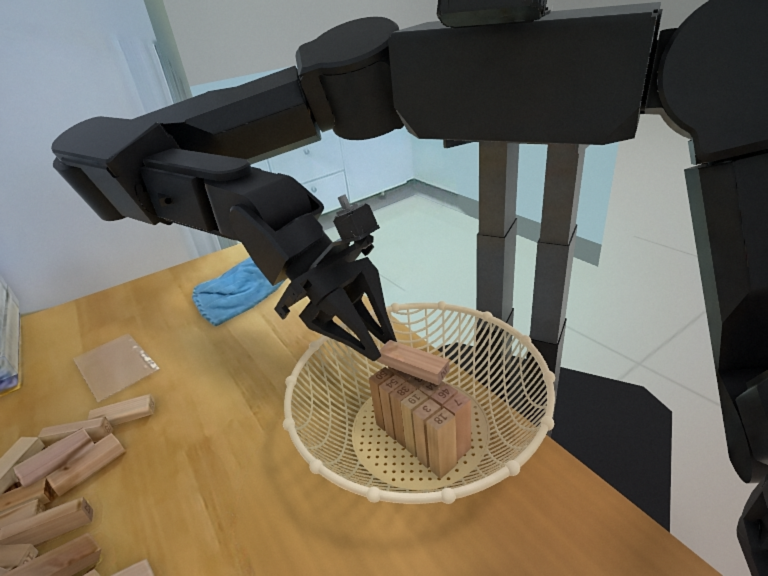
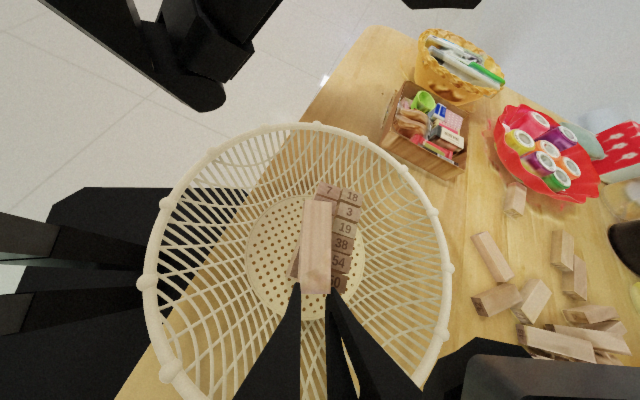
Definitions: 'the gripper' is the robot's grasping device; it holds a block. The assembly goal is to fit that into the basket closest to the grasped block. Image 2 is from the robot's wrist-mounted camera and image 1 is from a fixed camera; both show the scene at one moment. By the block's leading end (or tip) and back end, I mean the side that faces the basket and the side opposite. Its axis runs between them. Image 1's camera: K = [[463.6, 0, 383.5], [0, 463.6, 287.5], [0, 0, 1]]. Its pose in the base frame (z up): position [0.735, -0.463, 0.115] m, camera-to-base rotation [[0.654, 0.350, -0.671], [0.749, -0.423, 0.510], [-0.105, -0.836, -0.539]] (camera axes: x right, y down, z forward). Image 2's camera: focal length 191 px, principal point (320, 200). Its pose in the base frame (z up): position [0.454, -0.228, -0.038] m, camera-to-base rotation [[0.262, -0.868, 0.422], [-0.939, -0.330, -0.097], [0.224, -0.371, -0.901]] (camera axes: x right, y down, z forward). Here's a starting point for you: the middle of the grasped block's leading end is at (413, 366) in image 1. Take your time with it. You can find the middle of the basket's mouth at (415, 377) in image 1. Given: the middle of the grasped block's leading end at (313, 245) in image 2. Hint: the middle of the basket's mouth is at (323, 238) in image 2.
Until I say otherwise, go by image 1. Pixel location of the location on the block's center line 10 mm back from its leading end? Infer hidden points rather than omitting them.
(412, 358)
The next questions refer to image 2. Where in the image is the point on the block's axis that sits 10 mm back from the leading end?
(316, 244)
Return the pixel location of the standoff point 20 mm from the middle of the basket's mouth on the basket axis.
(329, 233)
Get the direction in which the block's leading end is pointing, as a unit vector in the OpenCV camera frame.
[-0.22, 0.35, 0.91]
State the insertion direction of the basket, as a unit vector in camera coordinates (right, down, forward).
[-0.22, 0.37, 0.90]
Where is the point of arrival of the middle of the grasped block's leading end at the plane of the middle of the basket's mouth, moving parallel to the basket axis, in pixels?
(312, 246)
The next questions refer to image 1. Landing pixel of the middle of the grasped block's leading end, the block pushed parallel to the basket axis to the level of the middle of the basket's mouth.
(413, 369)
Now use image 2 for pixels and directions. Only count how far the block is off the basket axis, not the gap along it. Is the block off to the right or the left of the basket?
It's off to the left.
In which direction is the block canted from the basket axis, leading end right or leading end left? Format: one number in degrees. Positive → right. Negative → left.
0
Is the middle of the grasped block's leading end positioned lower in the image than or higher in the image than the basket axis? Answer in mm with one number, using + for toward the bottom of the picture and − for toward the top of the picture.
+6.5
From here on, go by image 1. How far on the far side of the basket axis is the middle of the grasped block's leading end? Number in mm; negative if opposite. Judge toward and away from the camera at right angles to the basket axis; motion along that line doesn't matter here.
+10.9
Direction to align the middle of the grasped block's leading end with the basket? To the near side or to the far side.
Near side
